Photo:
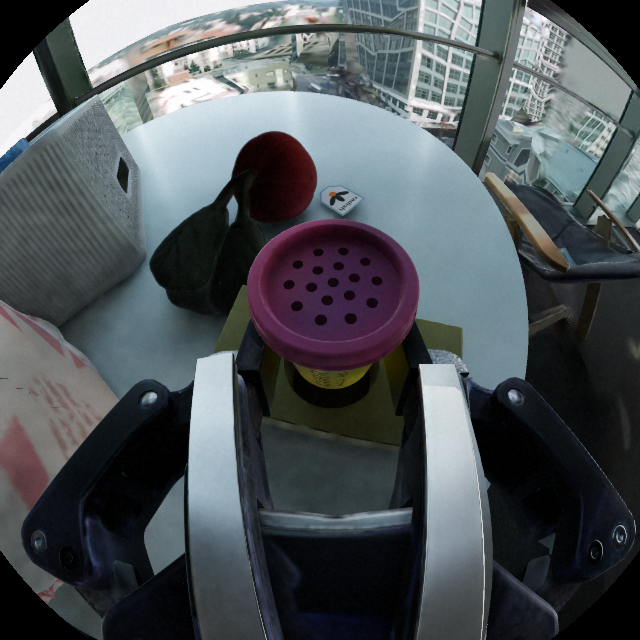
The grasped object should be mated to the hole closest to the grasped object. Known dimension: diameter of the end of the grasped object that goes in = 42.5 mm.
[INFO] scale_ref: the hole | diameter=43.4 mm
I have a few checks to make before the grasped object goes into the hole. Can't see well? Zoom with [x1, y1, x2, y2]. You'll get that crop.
[210, 210, 440, 440]
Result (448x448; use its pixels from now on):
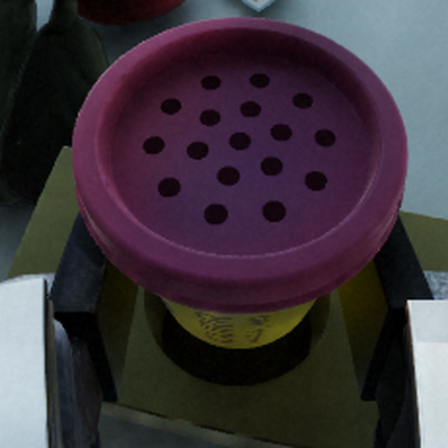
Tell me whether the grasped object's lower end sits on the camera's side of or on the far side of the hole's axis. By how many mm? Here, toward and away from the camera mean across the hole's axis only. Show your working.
Lower end at [239, 273], hole at [237, 293]
Gap along the axis ≈ 0.5 mm
Pushed straight in, it lands at [238, 274]
Its miss has a component of 19.5 px away from the camera
Scale that way ≈ 4.0 px/mm
Offset = 19.5 / 4.0 = 4.9 mm
=> far side, 4.9 mm
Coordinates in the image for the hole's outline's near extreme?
[235, 386]
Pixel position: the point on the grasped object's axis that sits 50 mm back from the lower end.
[239, 144]
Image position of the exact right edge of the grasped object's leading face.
[317, 273]
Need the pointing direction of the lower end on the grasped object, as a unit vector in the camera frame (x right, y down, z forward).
[0.04, 0.49, 0.87]
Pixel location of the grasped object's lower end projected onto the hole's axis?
[237, 292]
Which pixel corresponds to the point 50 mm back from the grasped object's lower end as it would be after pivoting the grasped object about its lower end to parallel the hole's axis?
[241, 147]
